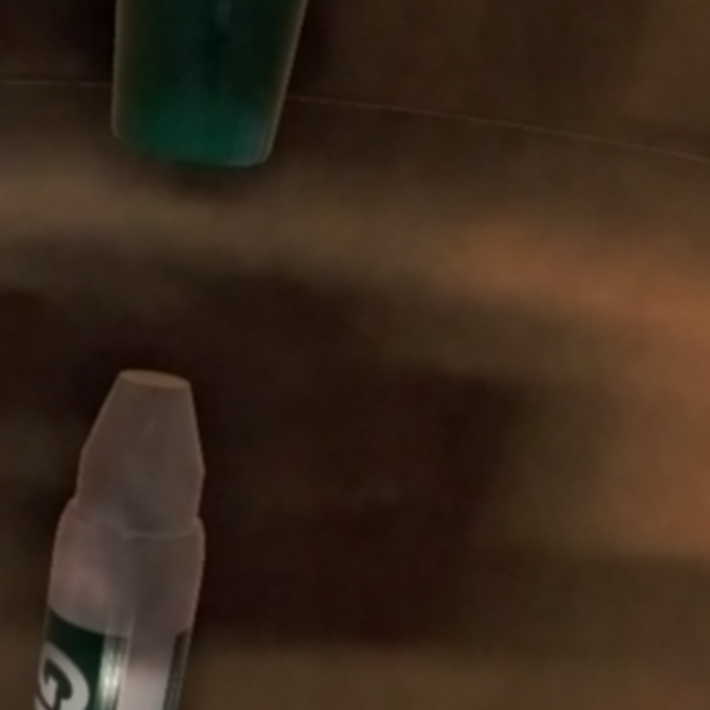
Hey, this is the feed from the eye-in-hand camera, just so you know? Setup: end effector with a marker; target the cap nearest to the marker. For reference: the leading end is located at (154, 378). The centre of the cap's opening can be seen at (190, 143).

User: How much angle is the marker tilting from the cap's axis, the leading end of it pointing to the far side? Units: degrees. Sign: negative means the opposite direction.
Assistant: +13
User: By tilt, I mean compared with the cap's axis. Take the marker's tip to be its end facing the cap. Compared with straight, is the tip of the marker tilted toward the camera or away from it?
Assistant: The tip is tilted 13° away from the camera.
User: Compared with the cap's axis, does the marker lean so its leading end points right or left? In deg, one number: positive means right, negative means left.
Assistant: -1
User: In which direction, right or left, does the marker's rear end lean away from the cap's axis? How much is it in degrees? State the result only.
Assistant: Right, 1°
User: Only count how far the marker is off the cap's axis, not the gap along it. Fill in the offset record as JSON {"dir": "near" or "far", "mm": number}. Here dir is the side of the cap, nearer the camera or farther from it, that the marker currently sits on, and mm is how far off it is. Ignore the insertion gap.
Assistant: {"dir": "far", "mm": 3}
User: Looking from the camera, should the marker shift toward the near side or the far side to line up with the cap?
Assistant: Near side
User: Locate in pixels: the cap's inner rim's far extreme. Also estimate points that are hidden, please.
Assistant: (192, 128)
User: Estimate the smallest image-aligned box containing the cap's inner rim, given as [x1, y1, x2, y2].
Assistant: [119, 124, 260, 163]
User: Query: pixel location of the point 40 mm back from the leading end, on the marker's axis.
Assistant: (107, 690)
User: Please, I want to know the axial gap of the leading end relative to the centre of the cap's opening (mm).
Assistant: 29 mm
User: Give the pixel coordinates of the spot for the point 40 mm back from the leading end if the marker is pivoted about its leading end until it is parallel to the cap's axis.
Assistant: (106, 654)
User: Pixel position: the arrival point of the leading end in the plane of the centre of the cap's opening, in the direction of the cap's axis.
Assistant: (192, 138)
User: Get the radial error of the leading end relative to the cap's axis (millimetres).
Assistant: 3 mm
